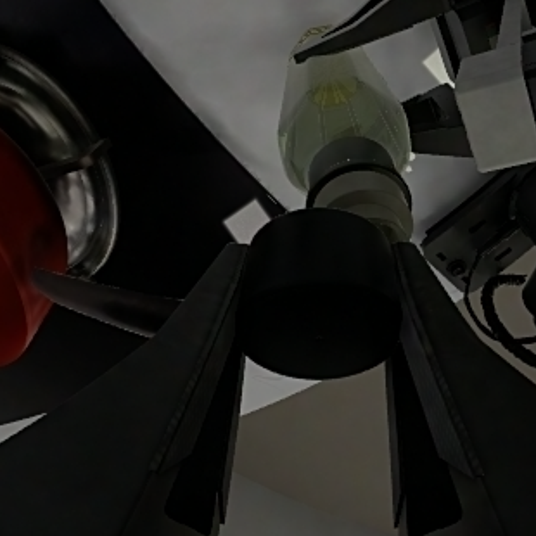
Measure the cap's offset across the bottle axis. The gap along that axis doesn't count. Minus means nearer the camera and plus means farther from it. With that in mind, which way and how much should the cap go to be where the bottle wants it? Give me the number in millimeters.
+5 mm

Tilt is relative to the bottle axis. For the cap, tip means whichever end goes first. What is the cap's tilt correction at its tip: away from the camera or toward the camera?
The tip needs 7° away from the camera.

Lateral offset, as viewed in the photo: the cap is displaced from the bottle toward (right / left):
Left

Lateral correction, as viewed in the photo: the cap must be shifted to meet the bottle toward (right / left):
Right
